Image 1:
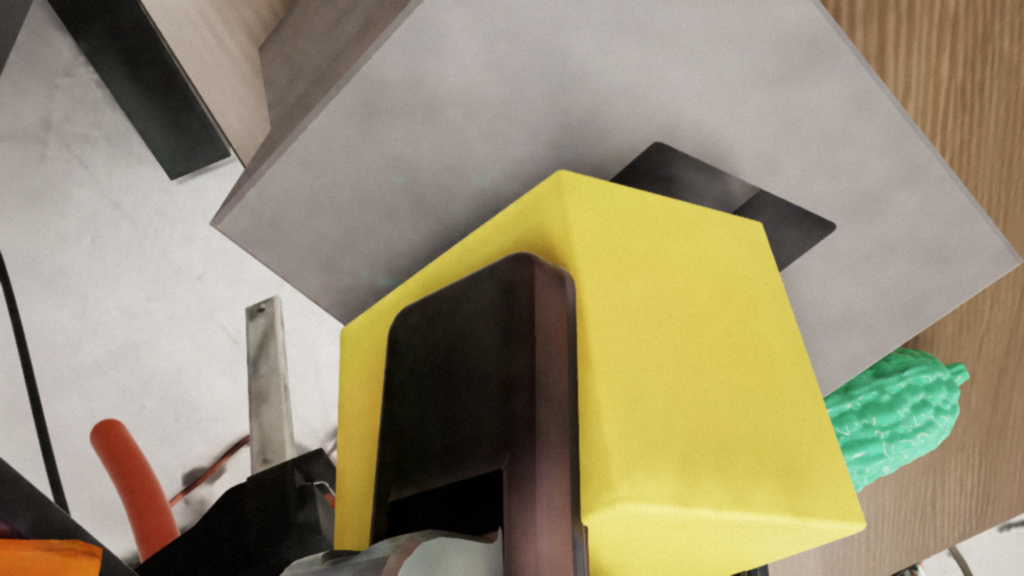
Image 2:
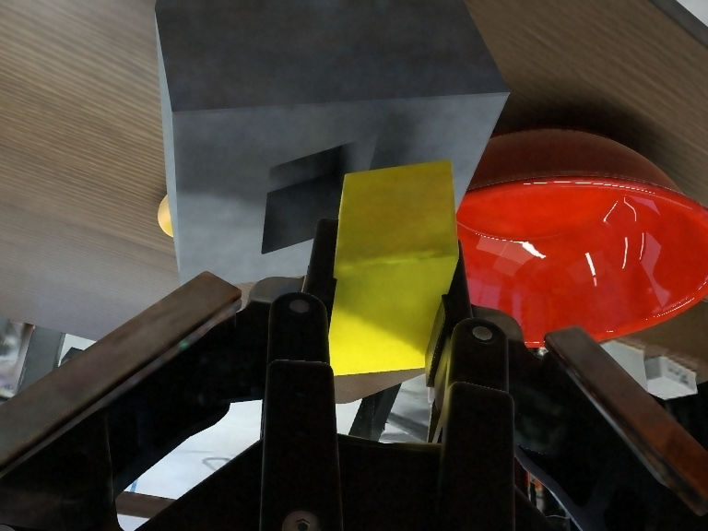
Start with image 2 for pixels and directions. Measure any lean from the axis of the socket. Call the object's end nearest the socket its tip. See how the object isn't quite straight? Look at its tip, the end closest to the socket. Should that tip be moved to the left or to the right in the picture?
Left

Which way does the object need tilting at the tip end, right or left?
Left

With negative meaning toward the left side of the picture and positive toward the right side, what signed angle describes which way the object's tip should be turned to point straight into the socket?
-15°

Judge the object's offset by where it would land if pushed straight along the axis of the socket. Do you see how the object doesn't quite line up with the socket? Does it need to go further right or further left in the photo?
It needs to go further left.

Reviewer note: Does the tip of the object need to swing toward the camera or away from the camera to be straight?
The tip needs to swing 19° toward the camera.

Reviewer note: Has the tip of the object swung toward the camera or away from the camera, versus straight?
The tip has swung 19° away from the camera.

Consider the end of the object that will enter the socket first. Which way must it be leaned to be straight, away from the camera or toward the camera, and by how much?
Toward the camera, 19°
